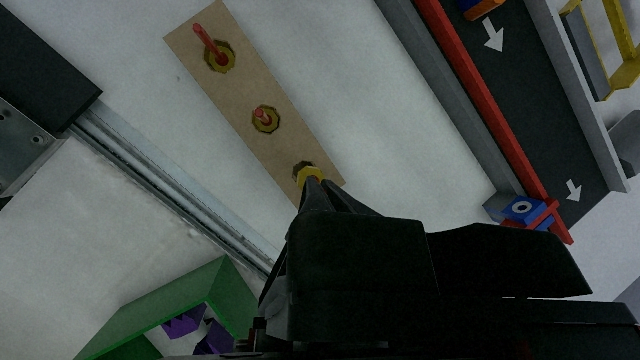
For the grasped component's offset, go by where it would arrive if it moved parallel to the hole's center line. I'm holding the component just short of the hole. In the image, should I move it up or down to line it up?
down
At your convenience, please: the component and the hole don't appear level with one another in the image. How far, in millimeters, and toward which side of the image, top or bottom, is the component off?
Toward the top, 1.8 mm
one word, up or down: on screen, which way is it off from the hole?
up
